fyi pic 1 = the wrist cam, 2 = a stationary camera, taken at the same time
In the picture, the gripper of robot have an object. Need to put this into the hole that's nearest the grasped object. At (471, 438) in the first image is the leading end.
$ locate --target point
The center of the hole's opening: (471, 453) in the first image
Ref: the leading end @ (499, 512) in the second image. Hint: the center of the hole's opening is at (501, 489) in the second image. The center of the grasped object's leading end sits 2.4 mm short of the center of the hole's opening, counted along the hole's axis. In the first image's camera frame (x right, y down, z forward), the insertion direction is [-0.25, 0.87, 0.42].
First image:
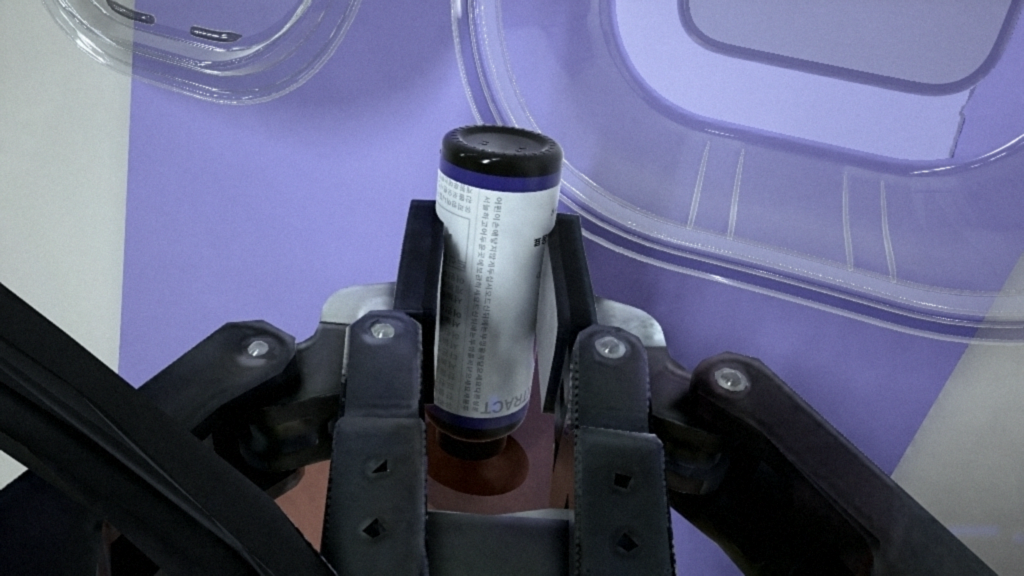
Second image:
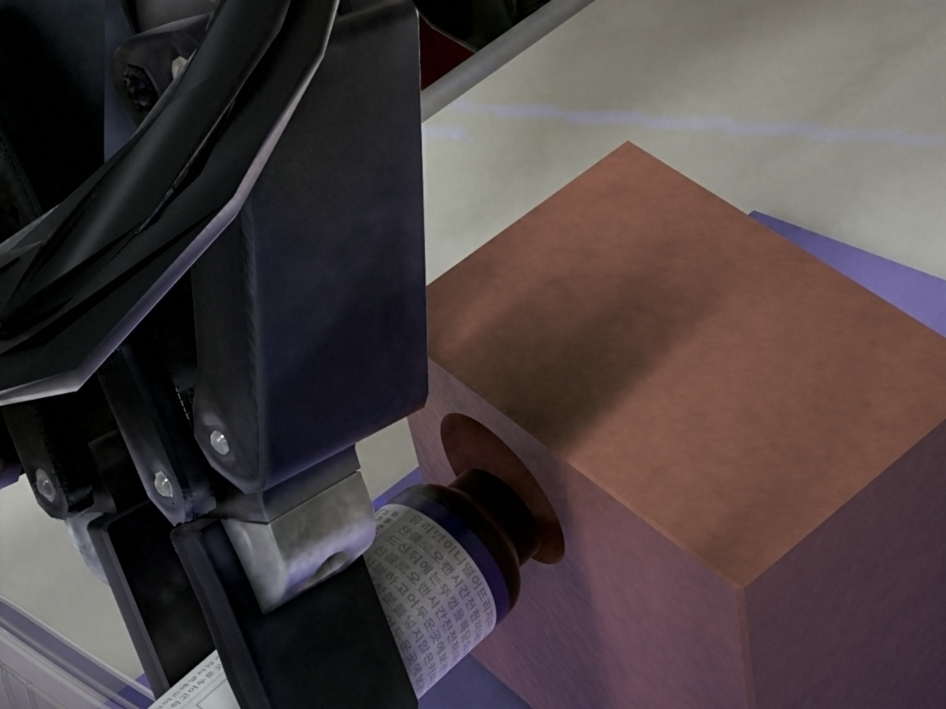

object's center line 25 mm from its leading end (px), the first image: (481, 343)
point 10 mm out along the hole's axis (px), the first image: (481, 418)
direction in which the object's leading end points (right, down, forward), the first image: [-0.11, 0.89, 0.43]
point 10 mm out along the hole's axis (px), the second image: (450, 528)
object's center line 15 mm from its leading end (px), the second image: (430, 574)
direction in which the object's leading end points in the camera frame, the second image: [0.67, -0.56, 0.49]
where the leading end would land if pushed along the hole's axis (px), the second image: (511, 503)
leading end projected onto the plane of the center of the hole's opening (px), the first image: (468, 446)
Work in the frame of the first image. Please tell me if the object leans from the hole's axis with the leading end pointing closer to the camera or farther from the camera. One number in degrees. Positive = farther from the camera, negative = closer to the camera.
1
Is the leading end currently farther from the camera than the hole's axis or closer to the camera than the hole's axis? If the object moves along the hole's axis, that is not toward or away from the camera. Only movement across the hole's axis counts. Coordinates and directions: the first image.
farther
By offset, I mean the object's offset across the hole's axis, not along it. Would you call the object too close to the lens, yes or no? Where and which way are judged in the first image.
No
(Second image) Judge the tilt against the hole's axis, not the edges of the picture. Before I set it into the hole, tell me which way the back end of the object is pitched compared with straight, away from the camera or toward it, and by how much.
Toward the camera by 8°
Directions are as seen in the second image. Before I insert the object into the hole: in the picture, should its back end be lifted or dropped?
Lifted
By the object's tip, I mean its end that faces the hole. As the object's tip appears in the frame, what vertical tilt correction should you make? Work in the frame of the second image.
Tip tilted down
